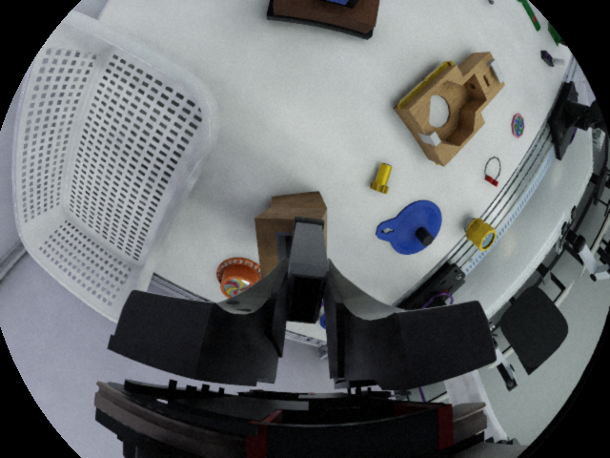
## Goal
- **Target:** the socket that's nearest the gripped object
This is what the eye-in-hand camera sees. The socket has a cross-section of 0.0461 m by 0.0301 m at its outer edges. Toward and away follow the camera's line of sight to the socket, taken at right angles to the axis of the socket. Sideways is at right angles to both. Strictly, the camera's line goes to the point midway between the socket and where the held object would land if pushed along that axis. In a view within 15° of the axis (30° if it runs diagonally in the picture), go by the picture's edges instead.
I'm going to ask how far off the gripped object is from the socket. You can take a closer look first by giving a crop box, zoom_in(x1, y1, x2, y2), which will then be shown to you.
zoom_in(230, 140, 390, 300)
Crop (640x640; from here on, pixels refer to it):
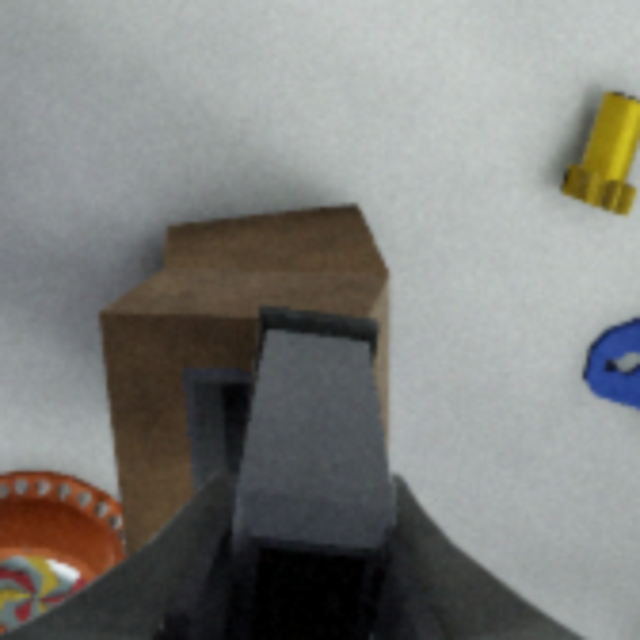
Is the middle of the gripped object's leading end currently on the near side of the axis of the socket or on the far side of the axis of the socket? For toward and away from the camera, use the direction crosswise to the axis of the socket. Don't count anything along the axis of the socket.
near side
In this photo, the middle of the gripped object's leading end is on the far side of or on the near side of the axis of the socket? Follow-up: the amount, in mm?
27 mm to the near side
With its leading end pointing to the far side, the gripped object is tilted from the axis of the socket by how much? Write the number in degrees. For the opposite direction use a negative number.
6
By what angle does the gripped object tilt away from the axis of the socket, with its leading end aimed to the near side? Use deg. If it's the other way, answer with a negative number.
-6
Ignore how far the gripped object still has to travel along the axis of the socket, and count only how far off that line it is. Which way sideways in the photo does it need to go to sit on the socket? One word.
left
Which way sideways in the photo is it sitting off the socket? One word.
right
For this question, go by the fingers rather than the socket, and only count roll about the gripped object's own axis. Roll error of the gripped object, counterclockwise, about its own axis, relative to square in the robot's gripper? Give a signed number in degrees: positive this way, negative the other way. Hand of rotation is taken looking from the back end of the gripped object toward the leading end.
-7
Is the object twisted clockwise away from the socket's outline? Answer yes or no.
Yes
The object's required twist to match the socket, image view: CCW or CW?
CCW
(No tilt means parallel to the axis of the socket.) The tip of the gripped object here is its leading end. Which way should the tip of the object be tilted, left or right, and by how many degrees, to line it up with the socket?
Right, 10 degrees
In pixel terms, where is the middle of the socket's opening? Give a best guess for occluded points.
(257, 472)
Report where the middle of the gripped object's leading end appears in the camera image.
(307, 401)
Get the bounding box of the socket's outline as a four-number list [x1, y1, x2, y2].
[192, 380, 319, 559]
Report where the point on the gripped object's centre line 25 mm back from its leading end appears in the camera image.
(305, 448)
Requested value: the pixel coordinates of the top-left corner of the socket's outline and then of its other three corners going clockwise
(192, 380), (316, 387), (319, 559), (206, 547)
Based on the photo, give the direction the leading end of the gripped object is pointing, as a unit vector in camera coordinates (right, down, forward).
[0.02, -0.32, 0.95]
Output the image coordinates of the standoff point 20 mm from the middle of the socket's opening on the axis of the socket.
(234, 512)
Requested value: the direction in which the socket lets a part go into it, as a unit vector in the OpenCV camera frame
[0.22, -0.33, 0.92]
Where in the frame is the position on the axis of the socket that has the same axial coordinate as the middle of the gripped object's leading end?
(249, 487)
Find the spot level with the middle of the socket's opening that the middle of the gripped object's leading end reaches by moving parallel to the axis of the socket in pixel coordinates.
(314, 388)
